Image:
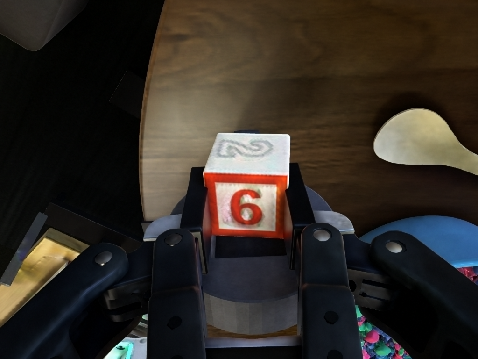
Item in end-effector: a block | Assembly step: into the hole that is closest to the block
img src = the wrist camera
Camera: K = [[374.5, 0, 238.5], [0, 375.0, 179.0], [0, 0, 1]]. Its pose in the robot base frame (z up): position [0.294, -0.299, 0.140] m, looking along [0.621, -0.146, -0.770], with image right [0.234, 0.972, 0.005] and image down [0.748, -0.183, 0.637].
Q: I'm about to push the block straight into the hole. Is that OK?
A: Not yet. Swing the block's tail end 5.6 deg to the near side, pivoting on its leading end. Twist it 7.8 deg counterclockwise, as seen from its tail end. Then slide it straight in.
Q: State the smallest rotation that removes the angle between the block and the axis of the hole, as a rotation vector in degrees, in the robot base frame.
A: [1, 6, 0]
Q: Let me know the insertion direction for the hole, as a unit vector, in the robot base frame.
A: [0.98, -0.20, 0.00]
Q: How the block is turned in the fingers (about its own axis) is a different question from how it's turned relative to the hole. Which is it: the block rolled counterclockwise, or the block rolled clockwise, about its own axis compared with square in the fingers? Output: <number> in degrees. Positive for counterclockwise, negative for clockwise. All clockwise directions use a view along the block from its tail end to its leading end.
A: -7.7
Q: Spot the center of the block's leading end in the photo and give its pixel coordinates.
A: [251, 213]
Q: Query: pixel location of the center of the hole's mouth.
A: [251, 225]
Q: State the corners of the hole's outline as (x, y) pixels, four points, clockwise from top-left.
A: [213, 198], [286, 196], [296, 255], [210, 258]
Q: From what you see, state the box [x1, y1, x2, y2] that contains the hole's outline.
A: [210, 196, 296, 258]
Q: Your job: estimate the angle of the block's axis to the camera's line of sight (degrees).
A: 50.9 deg
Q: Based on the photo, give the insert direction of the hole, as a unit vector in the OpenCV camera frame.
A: [0.03, 0.77, 0.64]
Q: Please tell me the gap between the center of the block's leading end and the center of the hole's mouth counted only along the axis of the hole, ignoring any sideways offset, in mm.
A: 7.5 mm
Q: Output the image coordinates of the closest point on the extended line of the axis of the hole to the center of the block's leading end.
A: [251, 212]
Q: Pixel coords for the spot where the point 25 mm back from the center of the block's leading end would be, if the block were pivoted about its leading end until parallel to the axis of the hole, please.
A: [250, 165]
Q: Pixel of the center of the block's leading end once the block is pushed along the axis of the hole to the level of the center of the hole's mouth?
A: [251, 225]
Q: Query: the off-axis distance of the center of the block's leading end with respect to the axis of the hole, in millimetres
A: 0.4 mm
